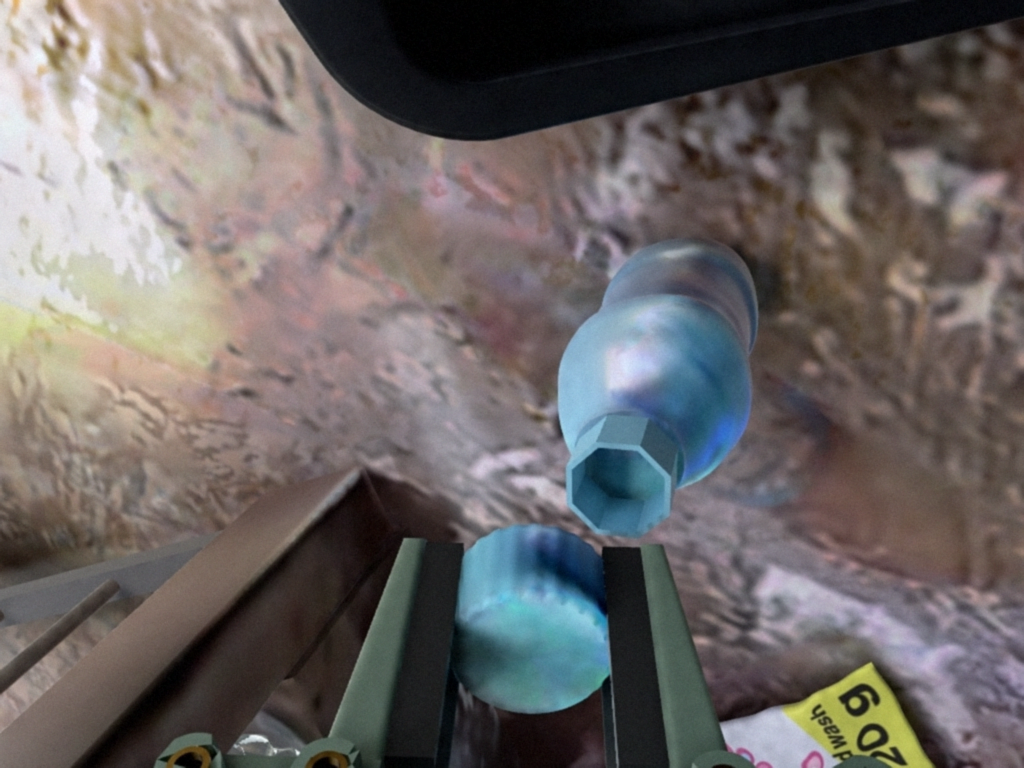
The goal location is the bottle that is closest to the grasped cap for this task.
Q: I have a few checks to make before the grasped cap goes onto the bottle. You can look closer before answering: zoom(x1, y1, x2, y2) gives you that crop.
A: zoom(410, 400, 740, 730)
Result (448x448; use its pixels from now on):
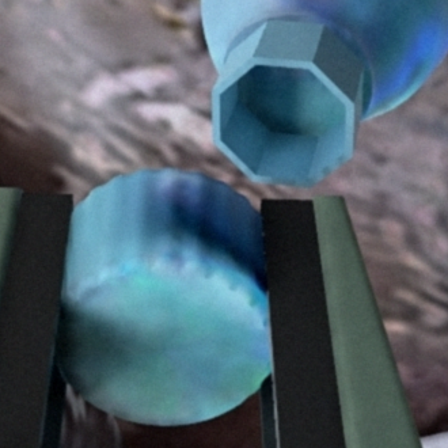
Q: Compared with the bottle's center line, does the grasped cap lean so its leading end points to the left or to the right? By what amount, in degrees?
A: Left, 14°
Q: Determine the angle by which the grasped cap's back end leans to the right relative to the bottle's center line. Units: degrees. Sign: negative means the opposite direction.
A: 14
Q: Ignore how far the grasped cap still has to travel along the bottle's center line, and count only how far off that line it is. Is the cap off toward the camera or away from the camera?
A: away from the camera
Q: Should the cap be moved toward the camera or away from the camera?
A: toward the camera
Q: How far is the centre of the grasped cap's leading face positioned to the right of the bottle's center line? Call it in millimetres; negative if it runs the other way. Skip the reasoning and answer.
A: -9.8
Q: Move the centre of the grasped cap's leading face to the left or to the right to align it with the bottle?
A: Right
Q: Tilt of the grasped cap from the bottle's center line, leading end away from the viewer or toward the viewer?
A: Toward
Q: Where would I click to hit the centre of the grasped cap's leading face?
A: x=166, y=251
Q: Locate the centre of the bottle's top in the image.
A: x=281, y=123
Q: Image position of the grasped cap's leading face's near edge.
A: x=197, y=169
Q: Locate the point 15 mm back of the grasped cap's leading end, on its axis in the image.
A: x=164, y=325
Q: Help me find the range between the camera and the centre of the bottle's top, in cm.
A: 20.6 cm
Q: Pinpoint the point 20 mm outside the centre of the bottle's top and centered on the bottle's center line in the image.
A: x=261, y=183
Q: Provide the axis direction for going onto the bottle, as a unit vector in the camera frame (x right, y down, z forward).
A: [0.27, -0.36, 0.89]
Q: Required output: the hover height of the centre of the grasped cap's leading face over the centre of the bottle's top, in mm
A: 37.4 mm
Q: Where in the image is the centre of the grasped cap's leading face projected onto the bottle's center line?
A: x=240, y=246
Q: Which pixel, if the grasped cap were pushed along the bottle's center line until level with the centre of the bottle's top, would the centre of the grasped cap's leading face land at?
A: x=218, y=130
